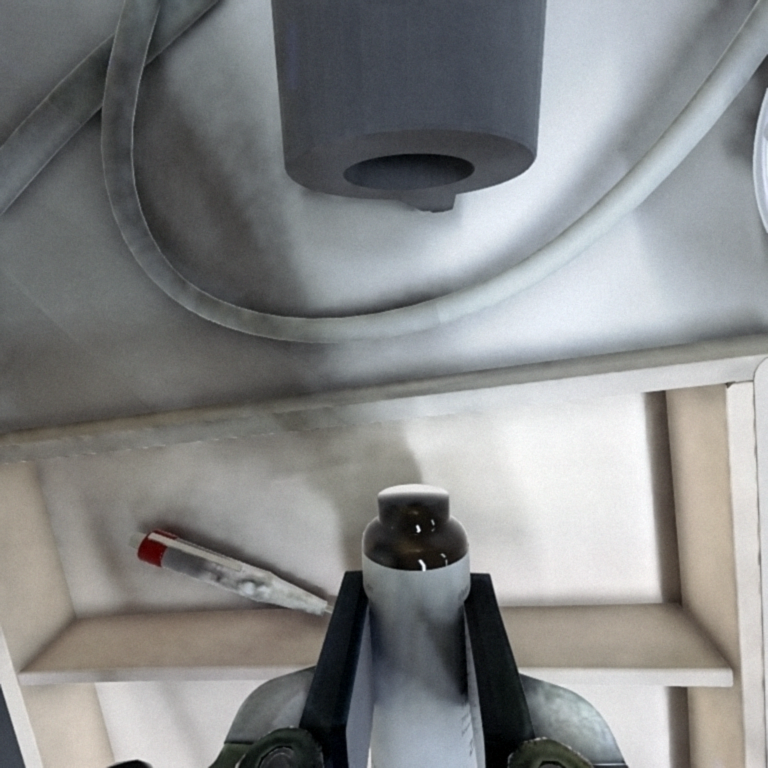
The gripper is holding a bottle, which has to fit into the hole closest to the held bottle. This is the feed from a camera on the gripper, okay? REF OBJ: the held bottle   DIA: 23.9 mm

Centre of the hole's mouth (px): (408, 174)
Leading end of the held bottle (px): (413, 495)
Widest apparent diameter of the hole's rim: 132 px
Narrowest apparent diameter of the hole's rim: 36 px
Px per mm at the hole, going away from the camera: 1.4
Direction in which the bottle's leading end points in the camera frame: [-0.04, -1.00, -0.05]
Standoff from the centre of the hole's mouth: 6.68 cm
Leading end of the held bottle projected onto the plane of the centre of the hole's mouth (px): (409, 163)
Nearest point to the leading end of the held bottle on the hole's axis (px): (411, 479)
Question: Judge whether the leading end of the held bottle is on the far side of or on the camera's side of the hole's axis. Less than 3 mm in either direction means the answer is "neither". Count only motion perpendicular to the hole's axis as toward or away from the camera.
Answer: Camera's side
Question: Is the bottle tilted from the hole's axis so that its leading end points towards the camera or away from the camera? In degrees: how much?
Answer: Away, 12 degrees
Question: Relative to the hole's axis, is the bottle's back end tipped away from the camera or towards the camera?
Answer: Towards
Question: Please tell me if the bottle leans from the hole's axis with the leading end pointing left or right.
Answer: Left
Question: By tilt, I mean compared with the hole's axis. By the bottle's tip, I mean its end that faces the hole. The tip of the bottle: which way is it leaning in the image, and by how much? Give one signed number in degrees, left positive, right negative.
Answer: 2°
